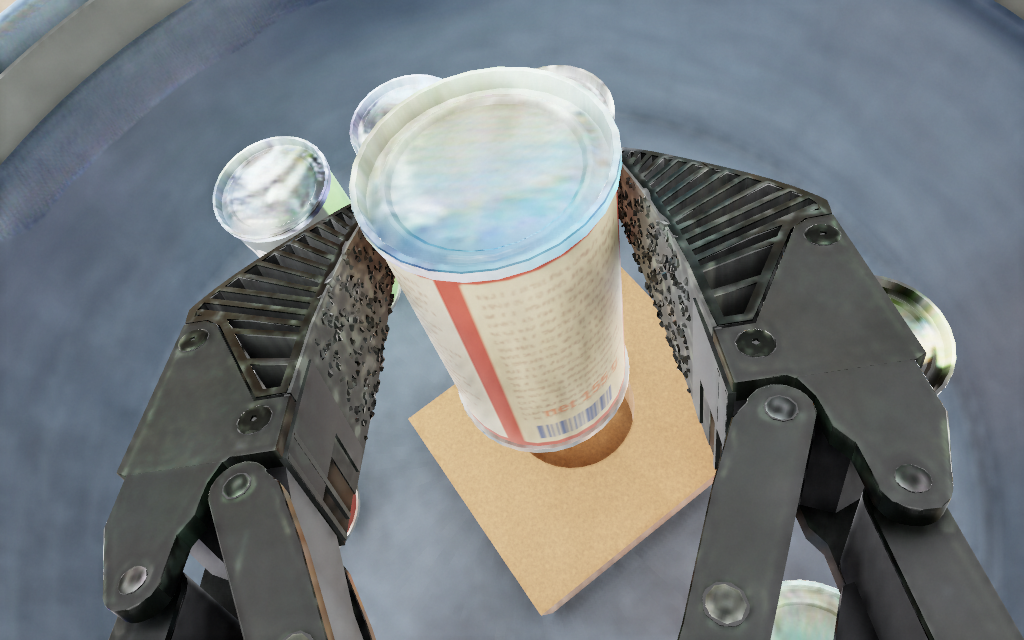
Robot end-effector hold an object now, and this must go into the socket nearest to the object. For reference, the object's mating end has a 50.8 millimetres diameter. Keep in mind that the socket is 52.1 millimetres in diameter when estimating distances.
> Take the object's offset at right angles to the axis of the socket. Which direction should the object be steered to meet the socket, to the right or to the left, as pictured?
It should be steered to the right.
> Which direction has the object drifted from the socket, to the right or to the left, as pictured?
It has drifted to the left.
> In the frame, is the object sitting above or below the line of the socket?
Below
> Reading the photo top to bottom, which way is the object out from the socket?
Toward the bottom
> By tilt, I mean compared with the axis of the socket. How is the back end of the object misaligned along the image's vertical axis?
Tilted up
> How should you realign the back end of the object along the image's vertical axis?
Tilt it down
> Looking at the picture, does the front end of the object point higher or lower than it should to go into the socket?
lower
